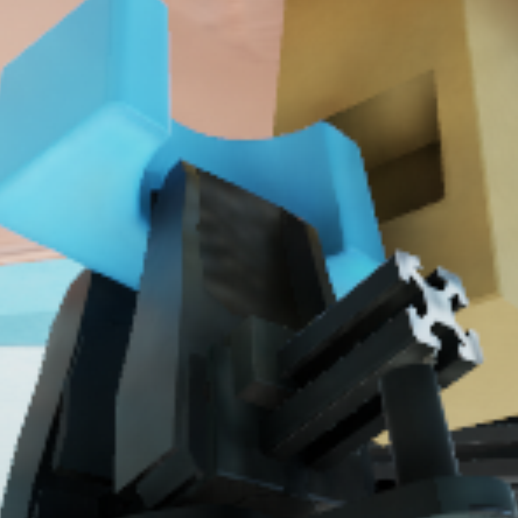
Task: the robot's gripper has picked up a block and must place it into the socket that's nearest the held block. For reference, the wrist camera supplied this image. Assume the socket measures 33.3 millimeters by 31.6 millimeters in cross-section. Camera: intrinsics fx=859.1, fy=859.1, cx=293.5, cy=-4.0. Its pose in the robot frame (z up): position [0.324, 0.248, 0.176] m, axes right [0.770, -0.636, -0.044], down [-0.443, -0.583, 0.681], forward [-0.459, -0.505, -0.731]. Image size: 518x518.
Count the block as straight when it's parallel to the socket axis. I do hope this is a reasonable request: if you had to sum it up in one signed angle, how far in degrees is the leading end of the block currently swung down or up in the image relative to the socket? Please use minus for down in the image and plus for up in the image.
+3°
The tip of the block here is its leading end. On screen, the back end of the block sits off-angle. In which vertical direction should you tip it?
Up
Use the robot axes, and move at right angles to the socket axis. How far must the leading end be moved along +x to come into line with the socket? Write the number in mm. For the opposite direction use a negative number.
12
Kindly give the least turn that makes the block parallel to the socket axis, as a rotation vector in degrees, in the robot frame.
[-4, 0, 0]
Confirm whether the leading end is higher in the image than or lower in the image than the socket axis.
Lower
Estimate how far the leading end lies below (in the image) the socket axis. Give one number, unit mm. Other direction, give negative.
20
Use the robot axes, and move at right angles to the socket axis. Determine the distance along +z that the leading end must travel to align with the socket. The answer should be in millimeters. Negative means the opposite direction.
-17
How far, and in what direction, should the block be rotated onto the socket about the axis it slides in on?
10 degrees clockwise
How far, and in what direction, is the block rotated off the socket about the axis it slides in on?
10 degrees counterclockwise
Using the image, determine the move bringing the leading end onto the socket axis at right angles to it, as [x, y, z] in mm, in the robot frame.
[11.9, 0.0, -16.7]
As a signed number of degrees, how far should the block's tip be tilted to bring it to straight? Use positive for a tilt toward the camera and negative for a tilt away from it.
+3°
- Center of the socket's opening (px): (369, 158)
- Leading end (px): (314, 245)
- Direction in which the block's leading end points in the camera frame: [0.64, 0.54, 0.55]
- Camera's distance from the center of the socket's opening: 17.7 cm
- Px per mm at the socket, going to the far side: 3.3
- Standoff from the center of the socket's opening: 2 mm
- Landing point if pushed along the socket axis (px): (321, 251)
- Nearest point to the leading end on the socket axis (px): (362, 153)
